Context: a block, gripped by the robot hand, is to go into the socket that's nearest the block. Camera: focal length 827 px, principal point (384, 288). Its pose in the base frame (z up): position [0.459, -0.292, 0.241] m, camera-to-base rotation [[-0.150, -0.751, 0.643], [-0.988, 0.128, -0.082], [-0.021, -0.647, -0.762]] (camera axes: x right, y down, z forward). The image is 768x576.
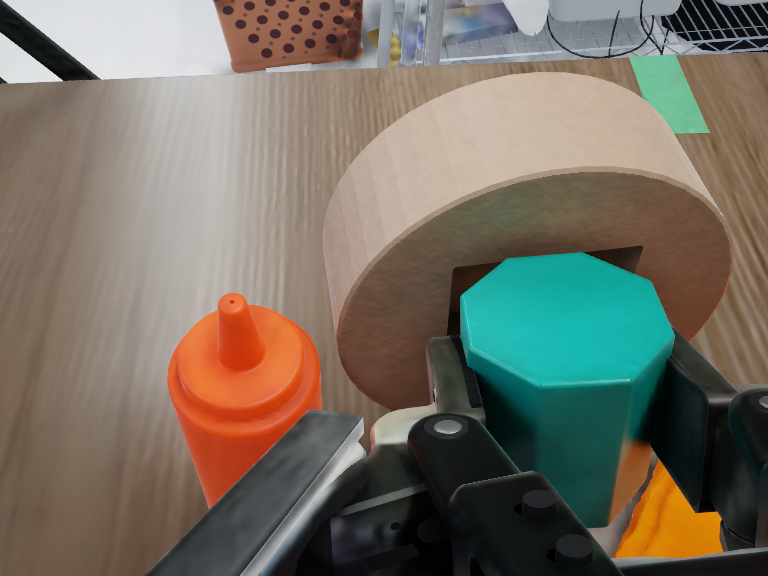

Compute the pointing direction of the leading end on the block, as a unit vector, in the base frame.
[0.97, -0.09, -0.21]
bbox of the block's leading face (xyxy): [495, 250, 589, 397]
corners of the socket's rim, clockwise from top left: (452, 267), (644, 245), (603, 364), (442, 385)
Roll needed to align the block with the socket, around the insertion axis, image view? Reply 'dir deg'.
cw 2
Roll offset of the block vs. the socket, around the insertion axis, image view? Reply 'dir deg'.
ccw 2
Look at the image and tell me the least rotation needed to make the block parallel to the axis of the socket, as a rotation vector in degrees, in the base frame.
[0, -12, 5]
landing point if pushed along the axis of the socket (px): (528, 298)
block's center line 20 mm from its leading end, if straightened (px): (566, 406)
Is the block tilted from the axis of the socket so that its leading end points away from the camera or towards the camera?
away
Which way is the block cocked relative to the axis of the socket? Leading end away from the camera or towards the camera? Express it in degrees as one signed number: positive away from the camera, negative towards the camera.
+13
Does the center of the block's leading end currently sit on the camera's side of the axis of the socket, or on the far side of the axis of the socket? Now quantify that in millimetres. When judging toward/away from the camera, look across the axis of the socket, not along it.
9 mm to the camera's side
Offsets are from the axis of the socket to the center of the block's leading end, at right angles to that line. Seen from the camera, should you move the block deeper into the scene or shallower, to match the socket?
Deeper
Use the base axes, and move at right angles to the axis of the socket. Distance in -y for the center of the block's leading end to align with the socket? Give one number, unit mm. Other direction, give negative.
+3
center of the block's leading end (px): (539, 328)
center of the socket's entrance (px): (535, 320)
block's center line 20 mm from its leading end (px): (559, 393)
